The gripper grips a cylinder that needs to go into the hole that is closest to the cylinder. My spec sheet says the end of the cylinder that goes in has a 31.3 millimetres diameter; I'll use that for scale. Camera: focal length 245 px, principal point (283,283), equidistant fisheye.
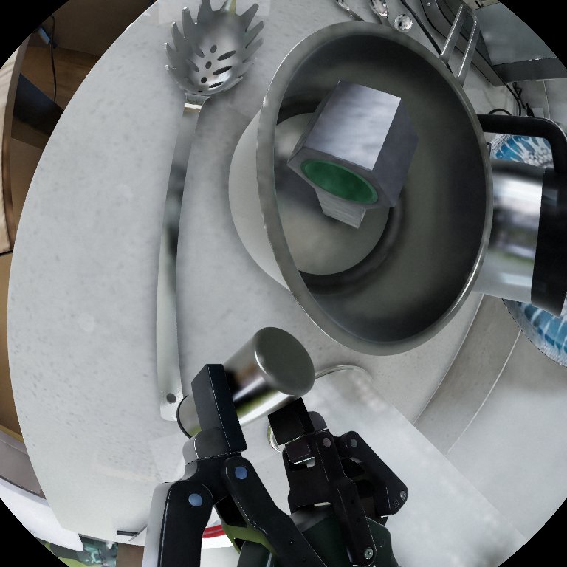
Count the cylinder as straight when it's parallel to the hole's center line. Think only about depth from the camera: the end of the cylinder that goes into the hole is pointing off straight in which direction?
Toward the camera
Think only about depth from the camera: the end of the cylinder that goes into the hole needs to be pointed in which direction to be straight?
Away from the camera
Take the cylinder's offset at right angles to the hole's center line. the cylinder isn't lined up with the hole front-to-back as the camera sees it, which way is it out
forward, toward the camera
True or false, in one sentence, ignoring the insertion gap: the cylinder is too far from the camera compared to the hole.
False, it is not too far from the camera.
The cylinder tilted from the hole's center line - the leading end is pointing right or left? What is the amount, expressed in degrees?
19° right
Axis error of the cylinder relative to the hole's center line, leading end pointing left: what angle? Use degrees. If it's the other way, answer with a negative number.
-19
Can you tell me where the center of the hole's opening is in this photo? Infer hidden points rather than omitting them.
(338,183)
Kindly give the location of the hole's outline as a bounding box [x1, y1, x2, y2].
[305, 162, 372, 201]
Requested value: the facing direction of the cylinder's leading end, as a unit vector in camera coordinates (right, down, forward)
[0.63, -0.65, -0.43]
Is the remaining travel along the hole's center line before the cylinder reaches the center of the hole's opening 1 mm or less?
no
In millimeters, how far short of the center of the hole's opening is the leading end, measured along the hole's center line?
79 mm
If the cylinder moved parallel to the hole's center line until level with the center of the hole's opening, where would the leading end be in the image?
(374,175)
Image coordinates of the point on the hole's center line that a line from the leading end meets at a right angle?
(269,329)
